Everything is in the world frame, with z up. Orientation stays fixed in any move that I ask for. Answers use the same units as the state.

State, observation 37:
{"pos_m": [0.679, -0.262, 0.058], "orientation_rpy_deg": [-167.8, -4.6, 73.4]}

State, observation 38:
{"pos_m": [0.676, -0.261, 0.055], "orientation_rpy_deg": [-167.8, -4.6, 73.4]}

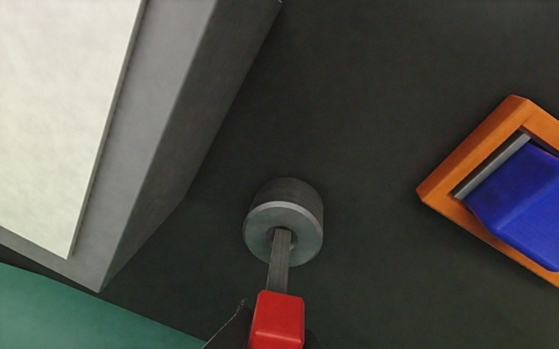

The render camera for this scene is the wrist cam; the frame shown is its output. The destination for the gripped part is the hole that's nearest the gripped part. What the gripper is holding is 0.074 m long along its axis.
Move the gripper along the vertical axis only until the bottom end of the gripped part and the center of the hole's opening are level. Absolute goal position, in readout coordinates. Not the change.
[0.676, -0.261, 0.053]

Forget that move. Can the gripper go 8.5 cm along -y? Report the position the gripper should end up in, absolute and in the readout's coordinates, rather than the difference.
[0.676, -0.346, 0.055]

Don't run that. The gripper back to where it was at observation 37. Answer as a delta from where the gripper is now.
[0.003, -0.001, 0.003]
